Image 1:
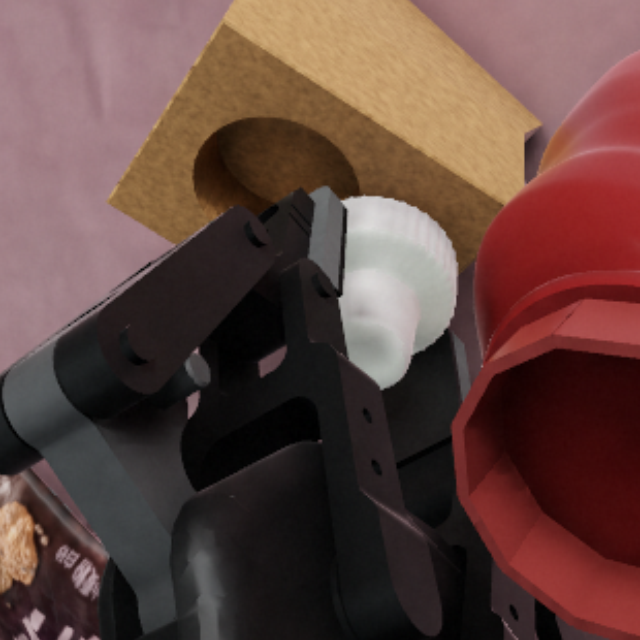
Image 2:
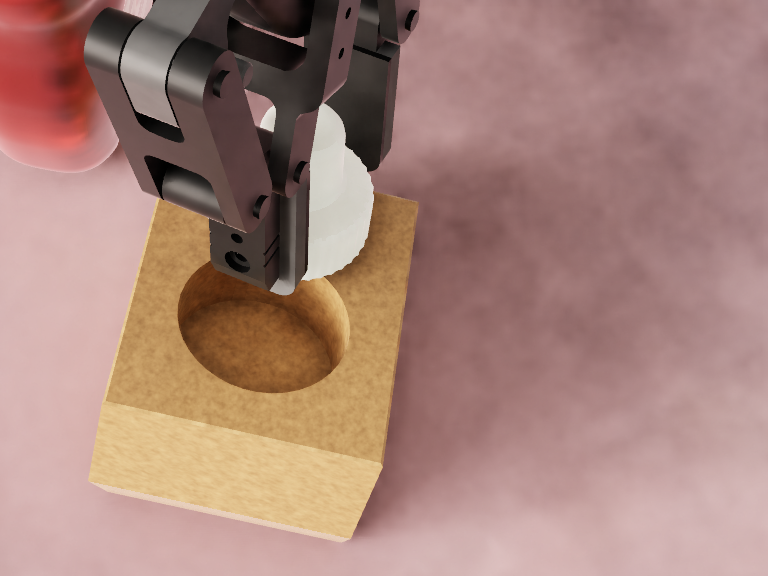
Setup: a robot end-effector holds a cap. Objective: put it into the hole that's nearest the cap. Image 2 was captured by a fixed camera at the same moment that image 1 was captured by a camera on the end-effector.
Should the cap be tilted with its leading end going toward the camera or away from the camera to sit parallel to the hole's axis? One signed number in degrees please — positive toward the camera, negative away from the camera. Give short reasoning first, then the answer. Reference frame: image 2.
If it were straight, the cap would be seen about 40° from end-on
It's seen about 41° from end-on
Its back end leans 41 - 40 = 1° away from the camera, so its leading end points toward the camera
So: -1
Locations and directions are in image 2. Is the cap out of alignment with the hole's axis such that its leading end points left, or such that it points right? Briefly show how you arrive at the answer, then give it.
Leading end at (288, 220)
10 mm back along its center line: (293, 193)
If it were straight, that would be at (296, 194)
The difference has a component of 3.4 px left
At about 4.15 px/mm, that's 3.4 / 4.15 = 0.8 mm
Its back end leans asin(0.8 / 10) = 5° that way, so its leading end points right
So: right
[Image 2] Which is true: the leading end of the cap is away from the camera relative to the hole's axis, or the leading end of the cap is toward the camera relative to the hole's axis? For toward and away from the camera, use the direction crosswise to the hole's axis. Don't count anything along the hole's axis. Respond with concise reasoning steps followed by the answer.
Image 2: leading end at (288, 220), hole at (264, 319)
Image 1: leading end at (373, 262), hole at (274, 190)
Let g be the gap along the axis, d the offset away from image 2's camera, and s the offset to the right in image 2
s ≈ -1.2 mm
In image 2 it looks 25.0 mm out along the axis: 0.6 g + 0.8 d = 25.0
In image 1 it looks 28.4 mm across the axis (right is positive): 0.95 d - 0.31 s = 28.4
Solving: g = 2.3 mm, d = 29.5 mm
So: away
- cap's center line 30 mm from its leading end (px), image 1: (364, 348)
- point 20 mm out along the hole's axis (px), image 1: (254, 242)
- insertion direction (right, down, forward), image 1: [0.24, -0.53, 0.81]
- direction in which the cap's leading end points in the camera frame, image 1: [0.18, -0.49, 0.85]
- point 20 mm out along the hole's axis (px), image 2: (279, 269)
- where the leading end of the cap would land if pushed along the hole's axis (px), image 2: (286, 226)
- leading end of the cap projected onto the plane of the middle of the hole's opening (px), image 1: (374, 256)
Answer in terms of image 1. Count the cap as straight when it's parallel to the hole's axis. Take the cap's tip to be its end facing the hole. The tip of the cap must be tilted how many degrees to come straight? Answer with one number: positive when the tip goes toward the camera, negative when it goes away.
+4°
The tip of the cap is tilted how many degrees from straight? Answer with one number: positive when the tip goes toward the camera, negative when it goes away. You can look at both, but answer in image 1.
-4°
